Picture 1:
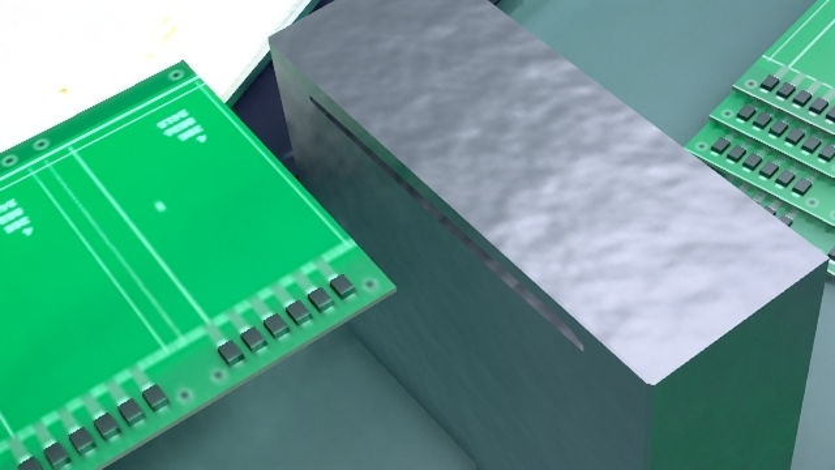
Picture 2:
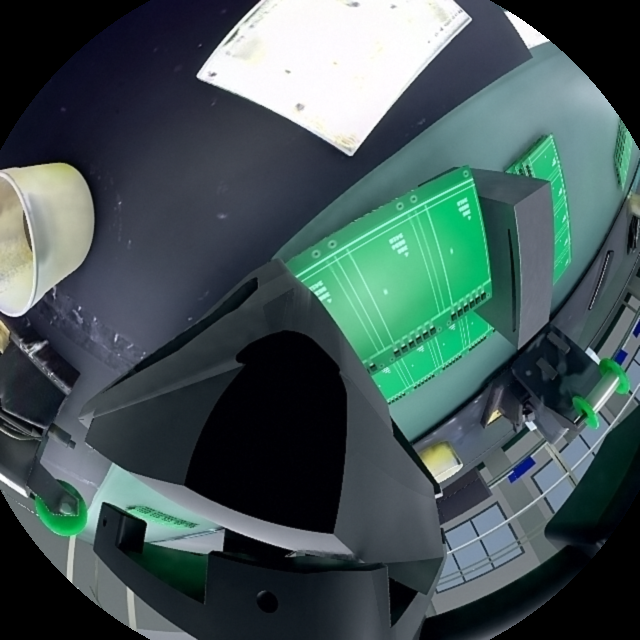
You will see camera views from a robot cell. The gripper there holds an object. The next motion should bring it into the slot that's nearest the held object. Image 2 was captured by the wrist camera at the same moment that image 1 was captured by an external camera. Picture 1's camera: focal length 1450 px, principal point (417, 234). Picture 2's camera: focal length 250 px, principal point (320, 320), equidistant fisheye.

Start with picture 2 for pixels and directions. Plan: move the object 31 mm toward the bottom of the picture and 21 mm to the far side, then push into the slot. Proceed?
Yes. It's already straight, so go ahead.

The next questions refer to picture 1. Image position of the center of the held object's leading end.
(281, 165)

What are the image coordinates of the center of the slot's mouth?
(434, 212)

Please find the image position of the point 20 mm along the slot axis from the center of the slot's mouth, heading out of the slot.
(344, 269)

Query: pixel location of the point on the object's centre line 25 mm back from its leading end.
(170, 226)

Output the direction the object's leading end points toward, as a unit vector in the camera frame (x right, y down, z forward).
[0.81, -0.48, 0.32]

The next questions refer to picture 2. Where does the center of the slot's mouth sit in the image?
(513, 288)

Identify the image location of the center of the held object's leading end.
(485, 239)

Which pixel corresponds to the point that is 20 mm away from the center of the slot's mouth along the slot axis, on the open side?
(492, 305)

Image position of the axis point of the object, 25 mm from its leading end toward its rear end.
(451, 260)

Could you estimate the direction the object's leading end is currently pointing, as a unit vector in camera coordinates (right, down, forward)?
[0.85, -0.51, -0.10]

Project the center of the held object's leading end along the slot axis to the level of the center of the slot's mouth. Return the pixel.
(497, 230)

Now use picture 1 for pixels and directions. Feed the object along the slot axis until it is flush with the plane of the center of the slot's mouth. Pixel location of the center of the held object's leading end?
(326, 138)

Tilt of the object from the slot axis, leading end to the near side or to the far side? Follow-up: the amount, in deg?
Near side, 1 degree

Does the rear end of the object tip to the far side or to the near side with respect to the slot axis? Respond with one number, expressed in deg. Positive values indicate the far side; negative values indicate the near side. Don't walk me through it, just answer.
1
